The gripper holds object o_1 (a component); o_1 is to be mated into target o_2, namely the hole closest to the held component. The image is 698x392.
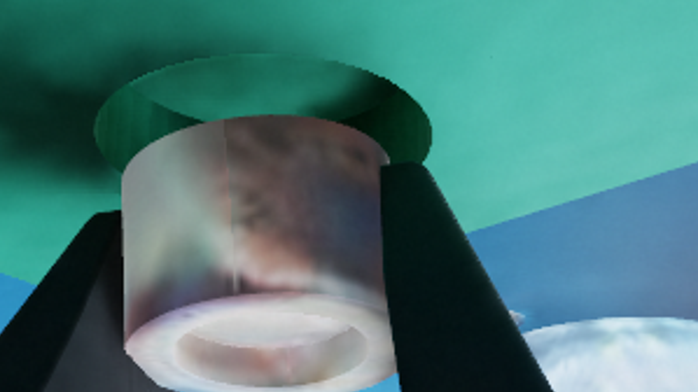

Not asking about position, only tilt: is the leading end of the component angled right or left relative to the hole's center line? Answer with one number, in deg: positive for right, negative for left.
-4.6
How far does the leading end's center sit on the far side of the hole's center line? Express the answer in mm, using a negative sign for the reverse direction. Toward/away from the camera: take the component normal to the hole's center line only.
0.9
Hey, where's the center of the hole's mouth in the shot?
[261, 145]
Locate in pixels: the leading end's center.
[255, 183]
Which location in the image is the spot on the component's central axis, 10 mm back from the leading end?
[263, 296]
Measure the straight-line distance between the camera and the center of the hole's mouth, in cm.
8.9 cm
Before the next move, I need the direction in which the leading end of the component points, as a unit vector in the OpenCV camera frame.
[-0.03, -0.89, 0.46]
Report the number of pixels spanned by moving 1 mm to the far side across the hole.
5.8
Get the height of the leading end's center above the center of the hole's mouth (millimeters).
3.1 mm
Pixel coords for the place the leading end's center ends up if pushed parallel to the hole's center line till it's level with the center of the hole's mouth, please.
[256, 149]
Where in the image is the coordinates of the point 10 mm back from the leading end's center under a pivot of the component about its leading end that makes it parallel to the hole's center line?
[253, 297]
